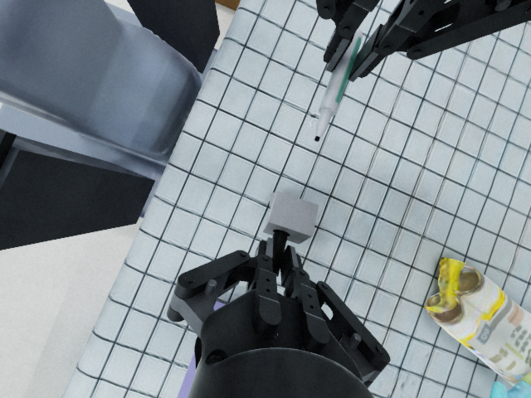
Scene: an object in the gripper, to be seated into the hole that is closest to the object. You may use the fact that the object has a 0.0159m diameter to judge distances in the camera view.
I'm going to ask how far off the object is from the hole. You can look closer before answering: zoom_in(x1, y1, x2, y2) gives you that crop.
zoom_in(230, 200, 330, 300)
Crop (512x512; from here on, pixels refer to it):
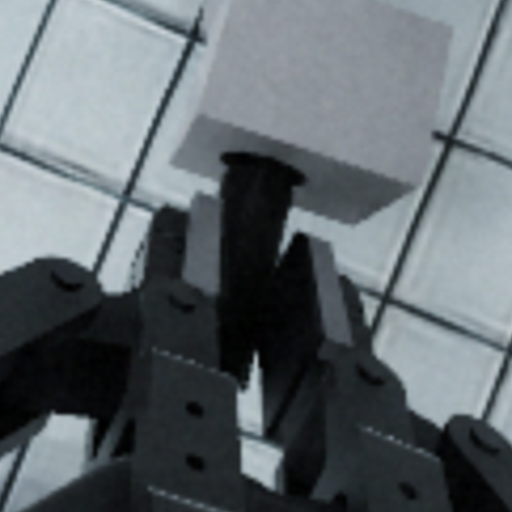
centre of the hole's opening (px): (263, 169)
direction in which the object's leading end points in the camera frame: [0.27, -0.76, 0.60]
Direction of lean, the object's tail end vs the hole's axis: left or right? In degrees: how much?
0°
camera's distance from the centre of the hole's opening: 21.1 cm
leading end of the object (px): (257, 185)
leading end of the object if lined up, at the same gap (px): (260, 177)
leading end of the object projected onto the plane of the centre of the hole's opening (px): (260, 177)
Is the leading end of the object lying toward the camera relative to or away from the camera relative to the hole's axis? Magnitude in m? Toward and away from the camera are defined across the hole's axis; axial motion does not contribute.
Unclear from this view: somewhere between 0.004 m toward and 0.010 m away. A closer look or another angle would help.
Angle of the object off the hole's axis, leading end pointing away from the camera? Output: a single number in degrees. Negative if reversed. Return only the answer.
+12
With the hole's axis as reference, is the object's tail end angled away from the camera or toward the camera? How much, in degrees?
12° toward
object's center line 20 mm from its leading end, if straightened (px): (232, 277)
